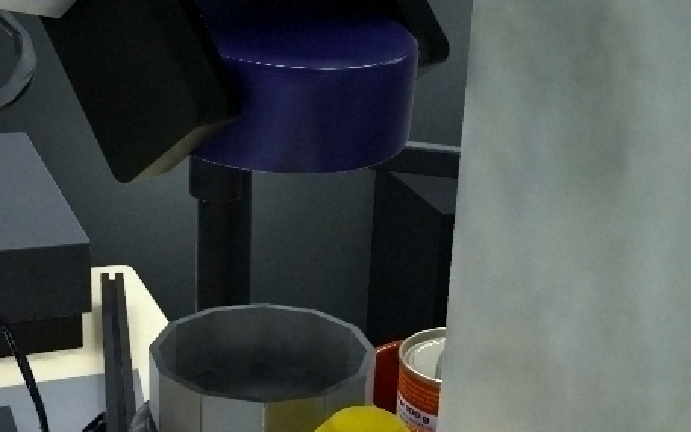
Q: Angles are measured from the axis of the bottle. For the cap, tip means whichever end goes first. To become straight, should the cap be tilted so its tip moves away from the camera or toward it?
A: It should be tilted so its tip moves toward the camera.
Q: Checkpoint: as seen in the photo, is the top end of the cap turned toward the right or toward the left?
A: right
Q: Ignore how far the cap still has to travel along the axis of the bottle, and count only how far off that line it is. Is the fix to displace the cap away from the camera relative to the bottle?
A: No
